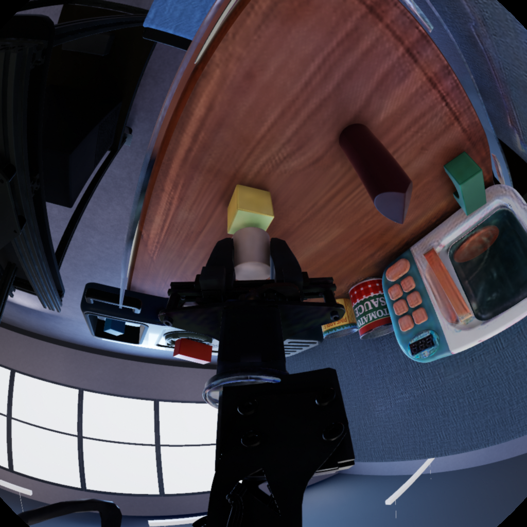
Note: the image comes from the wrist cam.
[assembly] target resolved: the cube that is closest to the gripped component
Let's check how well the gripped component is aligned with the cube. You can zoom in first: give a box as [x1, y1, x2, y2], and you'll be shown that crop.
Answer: [200, 200, 300, 300]
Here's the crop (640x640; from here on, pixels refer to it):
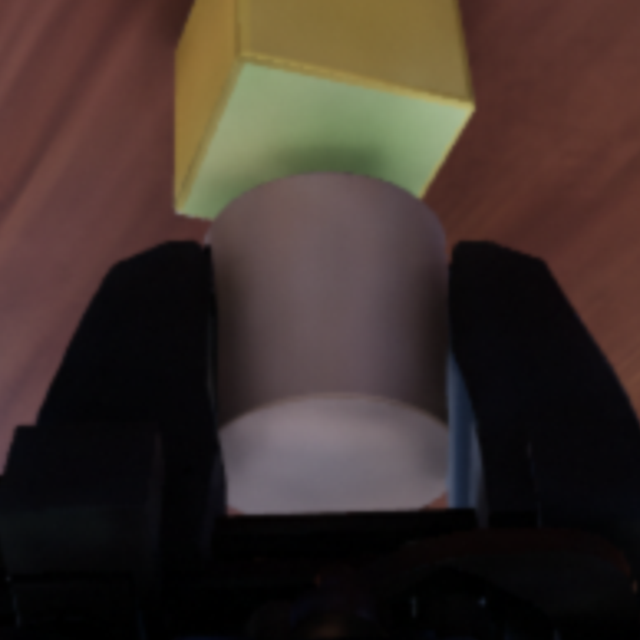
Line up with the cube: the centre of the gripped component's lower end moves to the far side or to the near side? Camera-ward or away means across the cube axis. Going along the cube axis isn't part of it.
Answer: near side
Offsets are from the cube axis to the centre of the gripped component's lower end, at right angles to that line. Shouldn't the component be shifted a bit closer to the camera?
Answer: Yes
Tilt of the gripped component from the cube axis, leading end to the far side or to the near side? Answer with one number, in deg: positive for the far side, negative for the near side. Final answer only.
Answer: -1
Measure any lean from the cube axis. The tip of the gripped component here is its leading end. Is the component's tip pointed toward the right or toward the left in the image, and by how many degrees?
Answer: Toward the right, 2°
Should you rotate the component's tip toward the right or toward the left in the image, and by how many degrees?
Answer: Toward the left, 2°
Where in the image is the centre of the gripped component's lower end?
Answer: (324, 248)
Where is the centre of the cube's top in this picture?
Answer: (320, 162)
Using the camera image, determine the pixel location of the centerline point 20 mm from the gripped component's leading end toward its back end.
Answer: (328, 389)
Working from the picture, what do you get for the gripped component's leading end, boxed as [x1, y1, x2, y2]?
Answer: [203, 169, 444, 318]
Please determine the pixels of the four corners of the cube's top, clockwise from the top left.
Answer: (238, 53), (481, 105), (391, 255), (170, 216)
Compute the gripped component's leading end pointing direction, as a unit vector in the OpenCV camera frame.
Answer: [-0.05, -0.85, 0.53]
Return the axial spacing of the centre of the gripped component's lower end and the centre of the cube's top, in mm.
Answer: 11
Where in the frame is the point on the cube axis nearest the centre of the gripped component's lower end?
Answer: (325, 229)
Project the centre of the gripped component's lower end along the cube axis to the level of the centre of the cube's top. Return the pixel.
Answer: (319, 182)
